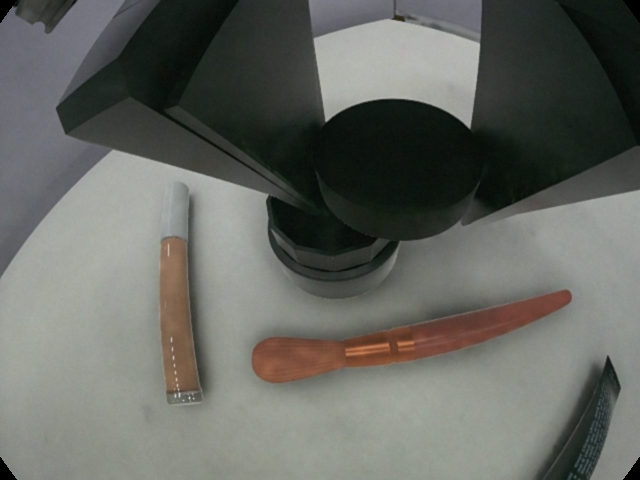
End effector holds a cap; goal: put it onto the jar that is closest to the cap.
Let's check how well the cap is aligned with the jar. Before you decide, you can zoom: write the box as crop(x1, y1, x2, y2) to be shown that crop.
crop(160, 40, 530, 410)
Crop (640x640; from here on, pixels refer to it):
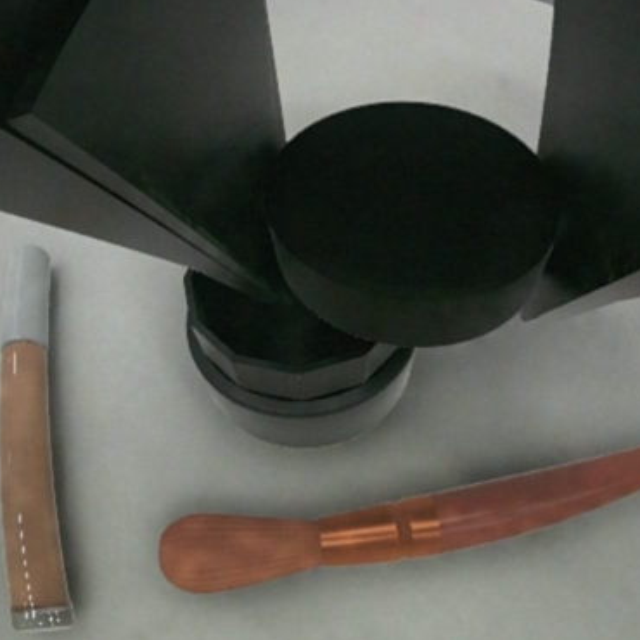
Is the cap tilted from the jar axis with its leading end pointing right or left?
right
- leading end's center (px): (410,231)
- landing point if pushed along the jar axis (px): (408,248)
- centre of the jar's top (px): (296,270)
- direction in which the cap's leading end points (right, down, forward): [0.18, 0.50, 0.85]
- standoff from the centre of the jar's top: 4.3 mm
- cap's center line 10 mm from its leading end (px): (412,188)
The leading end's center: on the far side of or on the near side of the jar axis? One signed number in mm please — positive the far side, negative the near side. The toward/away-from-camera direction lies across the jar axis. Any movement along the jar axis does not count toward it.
6.1
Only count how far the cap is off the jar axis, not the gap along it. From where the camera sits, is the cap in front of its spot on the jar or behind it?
behind
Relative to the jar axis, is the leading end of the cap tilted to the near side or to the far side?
far side
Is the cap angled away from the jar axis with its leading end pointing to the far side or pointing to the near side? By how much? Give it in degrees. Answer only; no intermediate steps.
far side, 2°
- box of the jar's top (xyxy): [185, 196, 412, 372]
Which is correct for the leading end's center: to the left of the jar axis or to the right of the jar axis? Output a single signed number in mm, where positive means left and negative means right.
-19.8
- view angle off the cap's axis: 44°
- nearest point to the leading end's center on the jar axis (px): (294,253)
